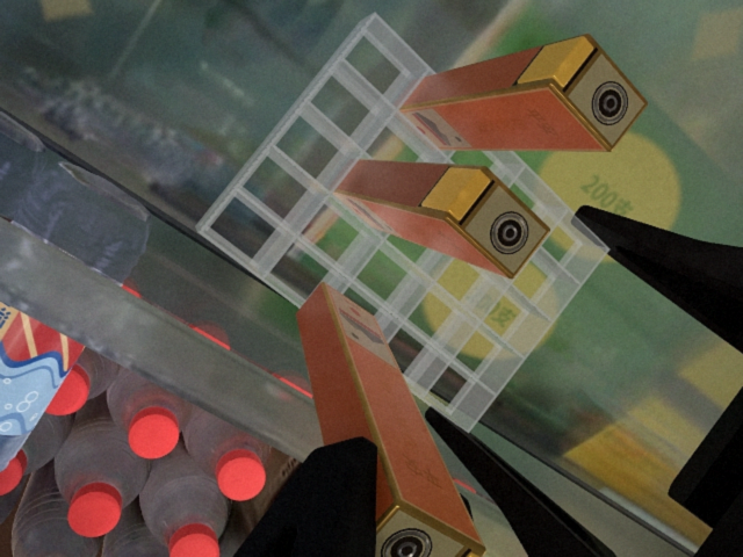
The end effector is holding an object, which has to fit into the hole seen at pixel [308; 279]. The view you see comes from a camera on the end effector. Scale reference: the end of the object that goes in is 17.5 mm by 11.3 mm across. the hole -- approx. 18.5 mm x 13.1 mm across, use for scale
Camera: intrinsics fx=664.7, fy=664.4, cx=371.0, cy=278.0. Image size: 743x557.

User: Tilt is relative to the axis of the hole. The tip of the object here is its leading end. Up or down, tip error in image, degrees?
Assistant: Up 10°
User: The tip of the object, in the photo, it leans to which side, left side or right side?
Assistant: right
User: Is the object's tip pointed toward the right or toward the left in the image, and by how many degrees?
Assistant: Toward the right, 6°
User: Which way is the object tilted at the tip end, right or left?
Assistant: Right
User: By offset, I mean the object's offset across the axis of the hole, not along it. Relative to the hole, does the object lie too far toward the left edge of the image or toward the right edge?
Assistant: It lies too far toward the right edge.
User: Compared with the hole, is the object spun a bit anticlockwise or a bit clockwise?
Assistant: anticlockwise
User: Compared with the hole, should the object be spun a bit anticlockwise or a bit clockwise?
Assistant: clockwise
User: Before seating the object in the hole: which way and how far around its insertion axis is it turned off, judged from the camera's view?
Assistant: counterclockwise 3°
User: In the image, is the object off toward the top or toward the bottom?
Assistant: Bottom
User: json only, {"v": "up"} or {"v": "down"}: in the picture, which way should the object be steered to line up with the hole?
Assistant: {"v": "up"}
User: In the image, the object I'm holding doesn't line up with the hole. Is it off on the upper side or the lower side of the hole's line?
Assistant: lower
